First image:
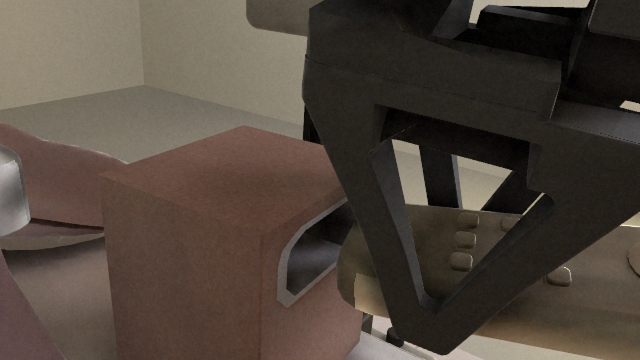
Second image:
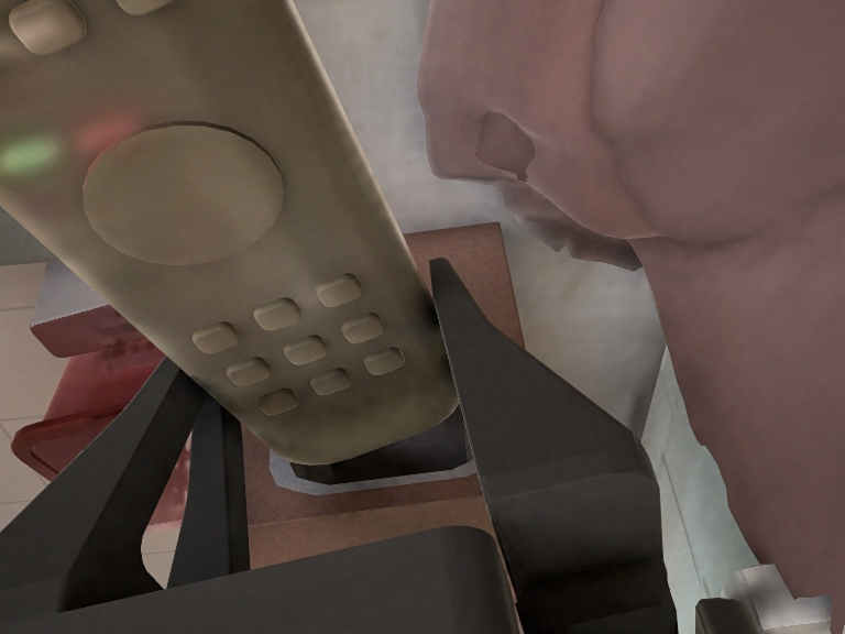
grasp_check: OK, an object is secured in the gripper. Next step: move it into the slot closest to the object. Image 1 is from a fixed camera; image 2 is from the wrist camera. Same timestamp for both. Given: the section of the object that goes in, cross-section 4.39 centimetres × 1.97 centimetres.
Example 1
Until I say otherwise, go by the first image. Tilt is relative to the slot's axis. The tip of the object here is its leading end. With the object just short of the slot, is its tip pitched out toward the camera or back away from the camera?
Out toward the camera
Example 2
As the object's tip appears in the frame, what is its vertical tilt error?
Tip tilted down
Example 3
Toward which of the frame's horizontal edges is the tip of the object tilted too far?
Toward the bottom edge
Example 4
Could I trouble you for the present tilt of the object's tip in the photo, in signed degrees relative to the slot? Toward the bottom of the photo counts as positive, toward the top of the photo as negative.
+10.9°
